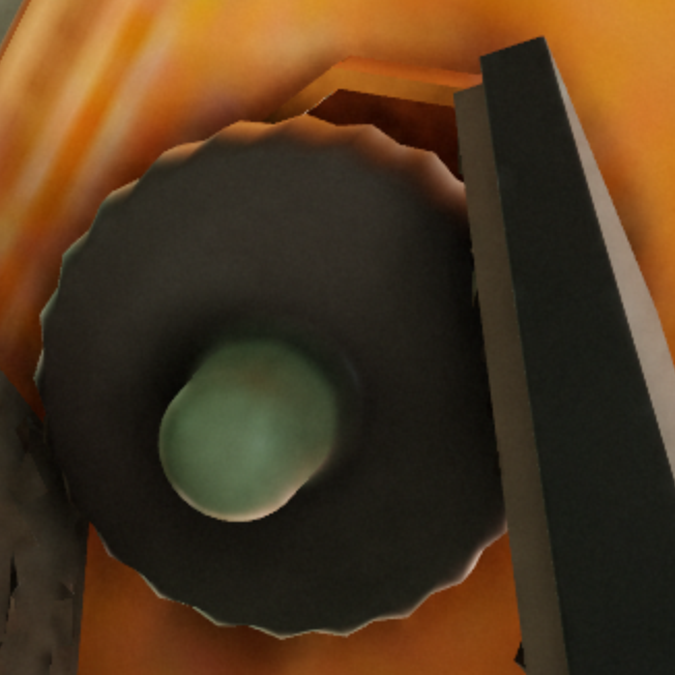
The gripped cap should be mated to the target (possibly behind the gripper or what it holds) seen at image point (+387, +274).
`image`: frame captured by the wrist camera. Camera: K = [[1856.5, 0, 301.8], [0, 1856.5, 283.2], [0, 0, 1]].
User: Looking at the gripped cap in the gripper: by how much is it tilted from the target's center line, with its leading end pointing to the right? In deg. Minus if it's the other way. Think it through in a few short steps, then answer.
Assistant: Leading end at (307, 363)
20 mm back along its center line: (240, 439)
If it were straight, that would be at (233, 456)
The difference has a component of 6.6 px to the right
At about 15.81 px/mm, that's 6.6 / 15.81 = 0.4 mm
Its tail end leans asin(0.4 / 20) = 1° that way, so its leading end points to the left
Answer: -1

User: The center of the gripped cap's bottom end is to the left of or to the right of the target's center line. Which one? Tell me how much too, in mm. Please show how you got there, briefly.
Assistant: Leading end at (307, 363), target at (387, 274)
Gap along the axis ≈ 3.1 mm
Pushed straight on, it lands at (317, 351)
Its miss has a component of 69.6 px to the left
Scale that way ≈ 13.56 px/mm
Offset = 69.6 / 13.56 = 5.1 mm
Answer: 5.1 mm left

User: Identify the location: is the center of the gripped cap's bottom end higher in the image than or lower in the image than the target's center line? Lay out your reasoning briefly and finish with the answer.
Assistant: Leading end at (307, 363), target at (387, 274)
Gap along the axis ≈ 3.1 mm
Pushed straight on, it lands at (317, 351)
Its miss has a component of 81.0 px toward the bottom of the picture
Scale that way ≈ 13.33 px/mm
Offset = 81.0 / 13.33 = 6.1 mm
Answer: lower

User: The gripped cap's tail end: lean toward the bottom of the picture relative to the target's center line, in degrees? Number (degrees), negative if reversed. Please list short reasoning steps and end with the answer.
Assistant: Leading end at (307, 363)
20 mm back along its center line: (240, 439)
If it were straight, that would be at (233, 456)
The difference has a component of 17.1 px toward the top of the picture
At about 15.44 px/mm, that's 17.1 / 15.44 = 1.1 mm
Its tail end leans asin(1.1 / 20) = 3° that way, so its leading end points toward the bottom of the picture
Answer: -3
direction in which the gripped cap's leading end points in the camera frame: [0.21, -0.19, 0.96]
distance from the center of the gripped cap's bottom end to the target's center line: 8.0 mm
